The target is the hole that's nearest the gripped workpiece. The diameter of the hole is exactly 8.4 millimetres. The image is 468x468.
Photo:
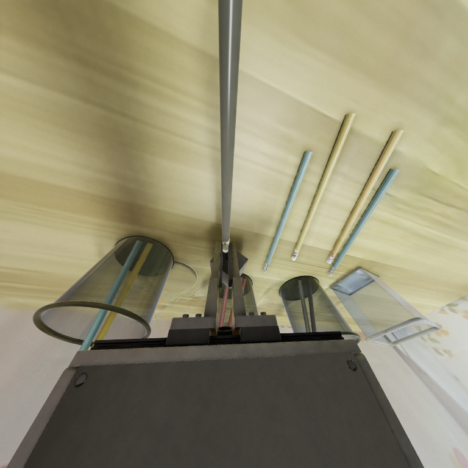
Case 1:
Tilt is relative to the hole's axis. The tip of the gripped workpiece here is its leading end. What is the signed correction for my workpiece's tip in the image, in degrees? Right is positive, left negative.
-1.8°
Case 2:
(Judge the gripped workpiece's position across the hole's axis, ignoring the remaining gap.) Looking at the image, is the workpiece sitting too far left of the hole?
Yes
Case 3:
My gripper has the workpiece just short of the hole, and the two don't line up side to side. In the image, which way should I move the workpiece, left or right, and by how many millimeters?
Right, 3.4 mm
